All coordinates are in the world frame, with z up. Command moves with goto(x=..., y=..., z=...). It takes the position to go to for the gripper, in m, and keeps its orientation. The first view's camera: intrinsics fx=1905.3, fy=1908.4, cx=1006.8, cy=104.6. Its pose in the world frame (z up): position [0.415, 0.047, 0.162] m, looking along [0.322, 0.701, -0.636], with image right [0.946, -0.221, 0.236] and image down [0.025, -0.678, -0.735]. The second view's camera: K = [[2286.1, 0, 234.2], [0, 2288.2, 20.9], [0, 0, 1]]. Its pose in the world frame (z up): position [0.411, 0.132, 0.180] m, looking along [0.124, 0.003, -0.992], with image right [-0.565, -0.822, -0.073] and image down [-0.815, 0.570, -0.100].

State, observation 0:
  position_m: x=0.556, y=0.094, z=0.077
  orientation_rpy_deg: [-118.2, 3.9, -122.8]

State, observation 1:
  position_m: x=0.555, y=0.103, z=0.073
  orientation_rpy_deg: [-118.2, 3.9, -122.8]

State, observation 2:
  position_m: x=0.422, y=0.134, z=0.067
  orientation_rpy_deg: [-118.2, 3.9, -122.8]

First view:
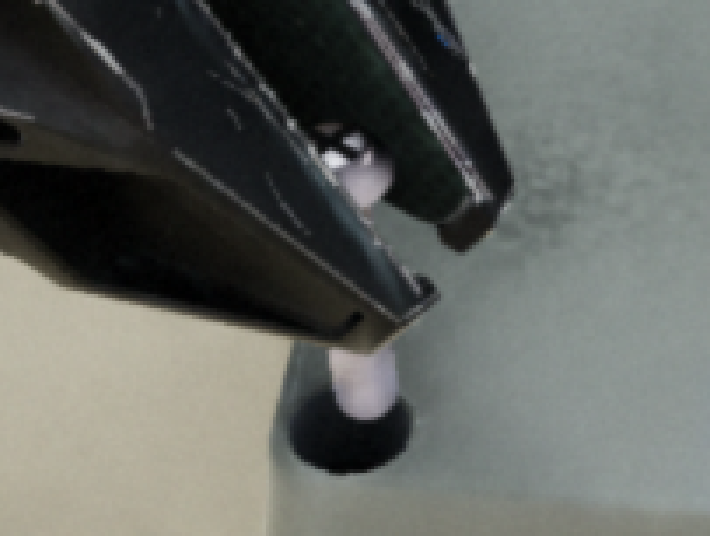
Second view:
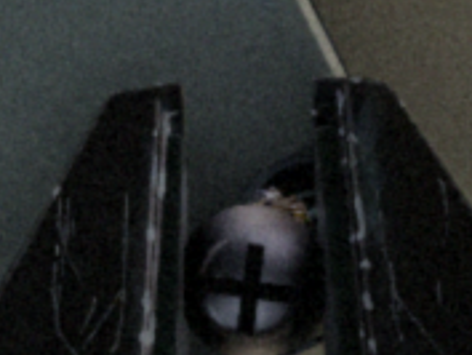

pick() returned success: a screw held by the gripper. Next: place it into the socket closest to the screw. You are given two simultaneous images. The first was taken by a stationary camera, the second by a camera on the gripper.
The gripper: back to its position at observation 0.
goto(x=0.556, y=0.094, z=0.077)
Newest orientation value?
[-118.2, 3.9, -122.8]
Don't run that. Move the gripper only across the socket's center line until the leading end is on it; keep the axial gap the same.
goto(x=0.421, y=0.133, z=0.067)
